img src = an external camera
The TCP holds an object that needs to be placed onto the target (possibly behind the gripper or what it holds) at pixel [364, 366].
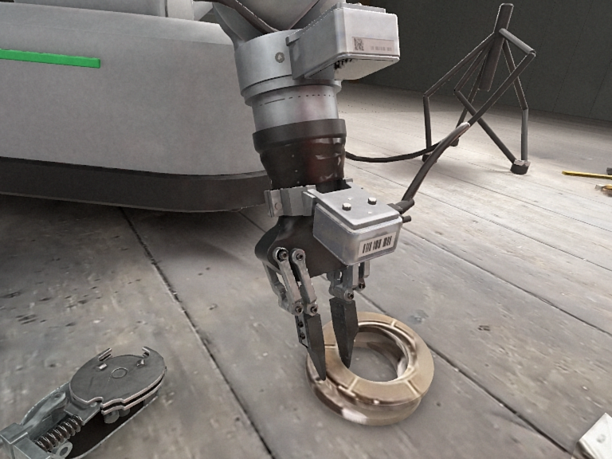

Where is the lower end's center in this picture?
[371, 357]

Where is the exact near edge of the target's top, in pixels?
[353, 415]

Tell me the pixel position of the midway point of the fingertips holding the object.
[335, 374]

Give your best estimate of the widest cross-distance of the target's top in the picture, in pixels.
123 px

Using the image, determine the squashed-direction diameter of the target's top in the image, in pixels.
88 px

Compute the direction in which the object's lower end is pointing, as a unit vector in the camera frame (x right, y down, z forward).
[-0.05, 0.87, 0.49]

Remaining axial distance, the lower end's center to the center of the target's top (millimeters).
5.5 mm

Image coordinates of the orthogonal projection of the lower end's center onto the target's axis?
[365, 361]

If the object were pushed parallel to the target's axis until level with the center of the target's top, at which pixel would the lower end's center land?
[370, 362]

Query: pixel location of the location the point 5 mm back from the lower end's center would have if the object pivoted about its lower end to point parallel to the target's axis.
[372, 353]

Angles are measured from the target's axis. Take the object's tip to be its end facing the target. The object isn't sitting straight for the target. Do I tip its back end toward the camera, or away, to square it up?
Away

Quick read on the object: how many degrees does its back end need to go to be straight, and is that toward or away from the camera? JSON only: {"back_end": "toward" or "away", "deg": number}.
{"back_end": "away", "deg": 4}

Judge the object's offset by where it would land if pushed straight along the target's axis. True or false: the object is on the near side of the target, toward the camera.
False

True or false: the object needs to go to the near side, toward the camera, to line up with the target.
True
